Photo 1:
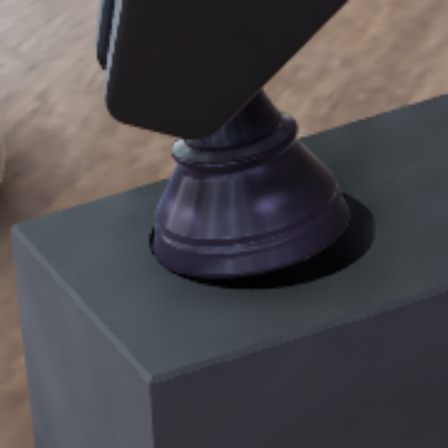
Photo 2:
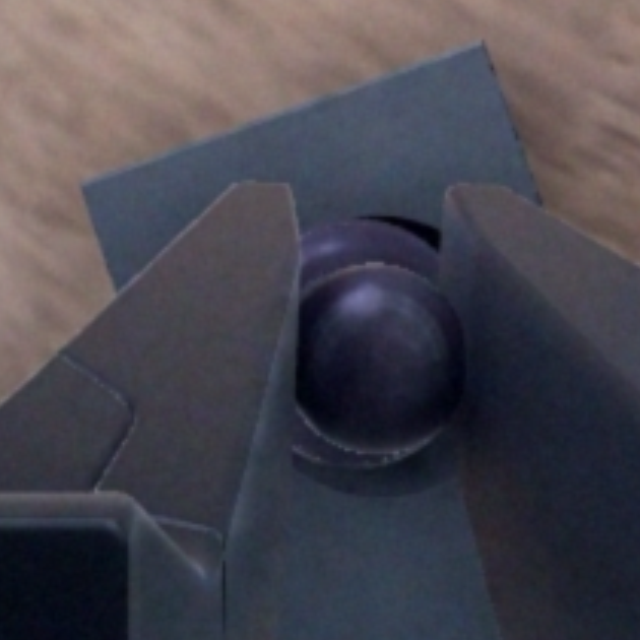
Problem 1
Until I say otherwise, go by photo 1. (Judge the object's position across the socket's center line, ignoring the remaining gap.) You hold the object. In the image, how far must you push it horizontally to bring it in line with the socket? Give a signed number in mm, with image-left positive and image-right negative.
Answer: -1.1 mm

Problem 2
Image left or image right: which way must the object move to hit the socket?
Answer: Image right

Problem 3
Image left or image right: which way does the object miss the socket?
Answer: Image left

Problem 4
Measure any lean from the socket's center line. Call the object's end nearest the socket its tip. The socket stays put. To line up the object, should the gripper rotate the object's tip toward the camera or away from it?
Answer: Rotate the tip 3° away from the camera.

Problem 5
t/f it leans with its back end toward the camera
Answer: false

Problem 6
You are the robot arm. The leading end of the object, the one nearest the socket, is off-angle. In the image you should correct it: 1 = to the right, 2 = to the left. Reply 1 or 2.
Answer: 2

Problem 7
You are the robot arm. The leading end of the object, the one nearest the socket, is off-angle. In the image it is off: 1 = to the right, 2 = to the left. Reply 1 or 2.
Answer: 1

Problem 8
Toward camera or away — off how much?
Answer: 2.2 mm toward the camera.

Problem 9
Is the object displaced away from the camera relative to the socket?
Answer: No

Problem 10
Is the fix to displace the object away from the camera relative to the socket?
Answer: Yes
